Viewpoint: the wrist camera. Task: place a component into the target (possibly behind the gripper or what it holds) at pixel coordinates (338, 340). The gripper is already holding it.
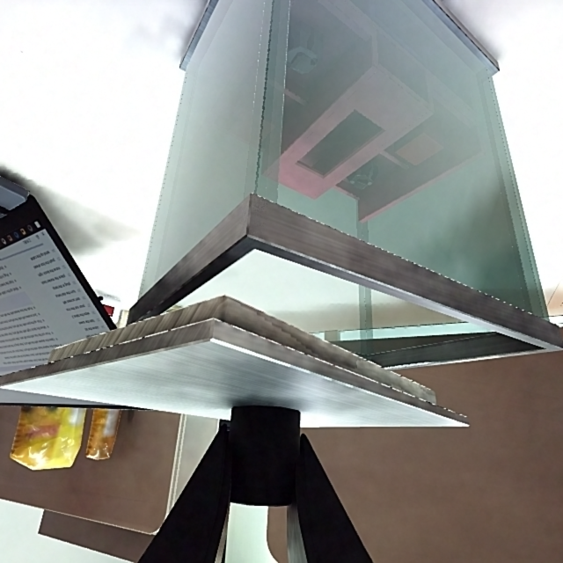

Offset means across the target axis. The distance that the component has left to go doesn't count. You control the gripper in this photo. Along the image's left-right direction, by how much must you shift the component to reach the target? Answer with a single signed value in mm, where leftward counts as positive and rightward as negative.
-22.4 mm

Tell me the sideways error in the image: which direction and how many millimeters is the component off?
Left, 22.4 mm

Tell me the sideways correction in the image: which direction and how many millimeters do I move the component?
Right, 22.4 mm

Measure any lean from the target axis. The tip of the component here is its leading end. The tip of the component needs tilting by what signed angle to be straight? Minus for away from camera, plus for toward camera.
+4°

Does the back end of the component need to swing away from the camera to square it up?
Yes

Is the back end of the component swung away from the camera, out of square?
No

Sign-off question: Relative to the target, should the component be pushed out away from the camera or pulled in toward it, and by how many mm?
Out away from the camera, 2.3 mm

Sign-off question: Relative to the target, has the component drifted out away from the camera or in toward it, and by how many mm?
In toward the camera, 2.3 mm
